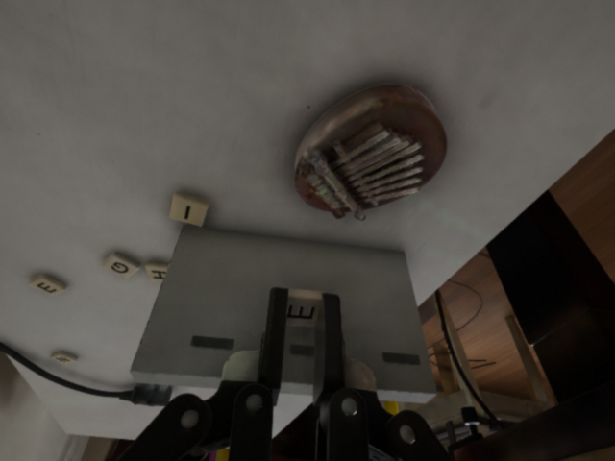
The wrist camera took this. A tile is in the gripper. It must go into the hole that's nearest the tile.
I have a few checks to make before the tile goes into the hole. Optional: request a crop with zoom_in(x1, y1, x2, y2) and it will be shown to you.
zoom_in(230, 260, 350, 380)
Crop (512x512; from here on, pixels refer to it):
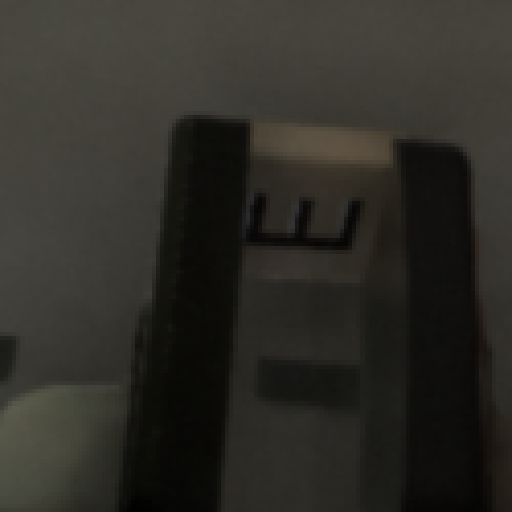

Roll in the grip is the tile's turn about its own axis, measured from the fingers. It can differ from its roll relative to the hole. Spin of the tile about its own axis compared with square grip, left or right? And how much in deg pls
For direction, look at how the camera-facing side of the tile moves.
Right, 2°

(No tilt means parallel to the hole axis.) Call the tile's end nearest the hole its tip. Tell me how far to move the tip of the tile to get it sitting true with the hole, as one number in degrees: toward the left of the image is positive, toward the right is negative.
3°

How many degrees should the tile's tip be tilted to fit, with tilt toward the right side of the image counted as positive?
-3°

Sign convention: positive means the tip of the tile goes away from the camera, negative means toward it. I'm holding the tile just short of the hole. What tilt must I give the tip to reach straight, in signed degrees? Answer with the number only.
7

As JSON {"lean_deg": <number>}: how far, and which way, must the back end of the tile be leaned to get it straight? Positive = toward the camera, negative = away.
{"lean_deg": 7}

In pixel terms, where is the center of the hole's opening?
(341, 386)

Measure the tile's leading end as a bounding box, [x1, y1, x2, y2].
[194, 237, 378, 288]

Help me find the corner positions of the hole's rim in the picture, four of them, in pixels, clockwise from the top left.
(257, 357), (424, 371), (425, 416), (255, 402)

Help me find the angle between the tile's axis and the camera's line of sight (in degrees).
36°

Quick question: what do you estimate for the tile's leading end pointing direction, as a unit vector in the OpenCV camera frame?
[-0.15, 0.77, 0.62]

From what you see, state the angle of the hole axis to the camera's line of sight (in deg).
25°

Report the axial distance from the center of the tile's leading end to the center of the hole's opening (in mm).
24.2 mm

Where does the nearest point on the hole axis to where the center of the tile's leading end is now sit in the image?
(379, 289)

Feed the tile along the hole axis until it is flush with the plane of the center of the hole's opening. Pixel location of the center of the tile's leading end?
(258, 362)

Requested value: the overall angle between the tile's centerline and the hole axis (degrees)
8°
